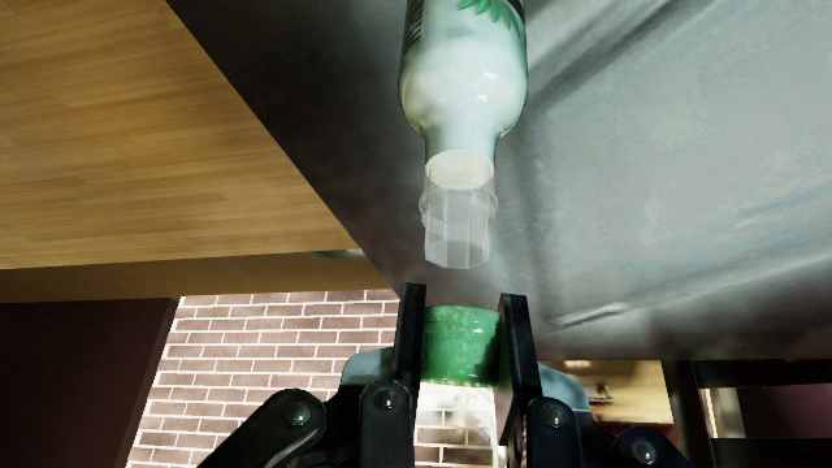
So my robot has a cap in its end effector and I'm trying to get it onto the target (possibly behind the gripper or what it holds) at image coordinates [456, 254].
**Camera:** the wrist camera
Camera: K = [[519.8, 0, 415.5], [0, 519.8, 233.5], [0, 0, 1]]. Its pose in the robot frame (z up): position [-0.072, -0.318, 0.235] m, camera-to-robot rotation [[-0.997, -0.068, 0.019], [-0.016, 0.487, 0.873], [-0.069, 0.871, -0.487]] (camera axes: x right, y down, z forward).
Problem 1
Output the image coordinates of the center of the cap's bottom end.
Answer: [460, 314]

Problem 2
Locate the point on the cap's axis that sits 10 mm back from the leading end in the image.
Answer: [458, 348]

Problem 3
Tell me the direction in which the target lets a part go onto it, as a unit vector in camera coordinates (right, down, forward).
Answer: [0.07, -0.87, 0.49]

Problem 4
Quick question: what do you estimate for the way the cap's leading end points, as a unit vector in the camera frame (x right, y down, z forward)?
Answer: [0.08, -0.94, 0.32]

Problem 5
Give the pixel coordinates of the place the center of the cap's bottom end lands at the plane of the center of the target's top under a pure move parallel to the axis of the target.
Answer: [461, 258]

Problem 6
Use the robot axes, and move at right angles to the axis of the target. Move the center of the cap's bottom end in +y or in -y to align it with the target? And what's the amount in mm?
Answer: 2.1 mm -y

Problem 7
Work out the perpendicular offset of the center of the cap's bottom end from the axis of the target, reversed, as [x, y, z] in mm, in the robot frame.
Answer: [1.8, -2.1, 0.0]

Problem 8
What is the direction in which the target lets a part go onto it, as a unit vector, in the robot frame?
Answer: [0.00, 0.00, -1.00]

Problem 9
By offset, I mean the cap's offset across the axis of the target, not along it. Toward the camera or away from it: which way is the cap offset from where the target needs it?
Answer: Away

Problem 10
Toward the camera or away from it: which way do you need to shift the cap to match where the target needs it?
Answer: Toward

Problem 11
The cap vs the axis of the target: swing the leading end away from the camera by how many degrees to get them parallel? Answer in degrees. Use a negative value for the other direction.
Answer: 10

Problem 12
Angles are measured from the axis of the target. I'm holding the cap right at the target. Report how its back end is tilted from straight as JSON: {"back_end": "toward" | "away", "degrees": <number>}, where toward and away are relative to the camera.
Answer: {"back_end": "away", "degrees": 10}

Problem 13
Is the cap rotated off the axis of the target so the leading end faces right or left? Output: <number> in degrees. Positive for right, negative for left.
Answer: 1

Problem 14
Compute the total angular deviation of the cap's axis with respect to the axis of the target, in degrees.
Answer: 10
